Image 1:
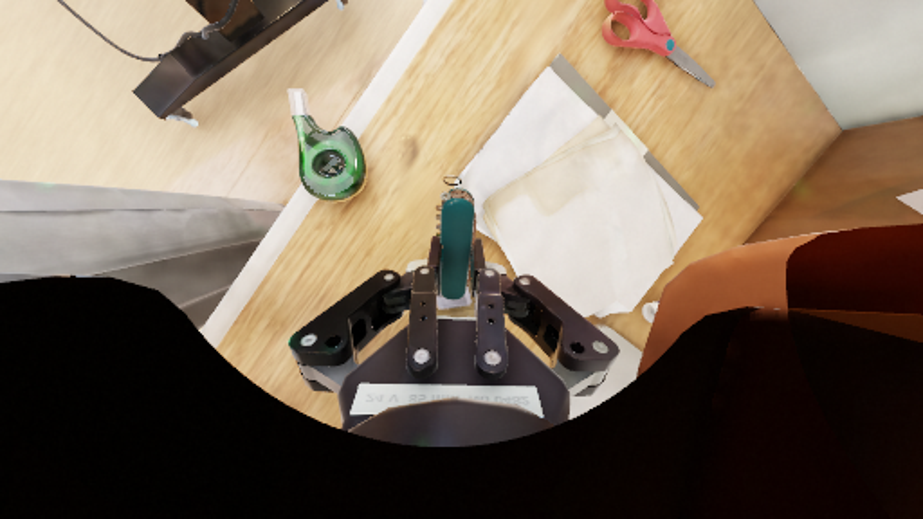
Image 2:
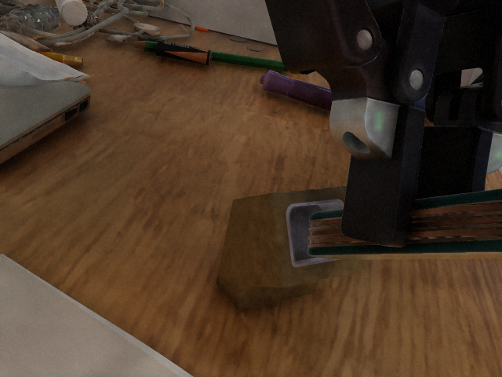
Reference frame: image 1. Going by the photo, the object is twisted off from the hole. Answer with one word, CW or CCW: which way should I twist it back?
CCW

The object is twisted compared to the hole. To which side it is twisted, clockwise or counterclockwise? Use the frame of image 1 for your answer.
Clockwise

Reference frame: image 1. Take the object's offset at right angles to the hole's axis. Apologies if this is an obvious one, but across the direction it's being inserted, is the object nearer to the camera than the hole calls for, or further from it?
further
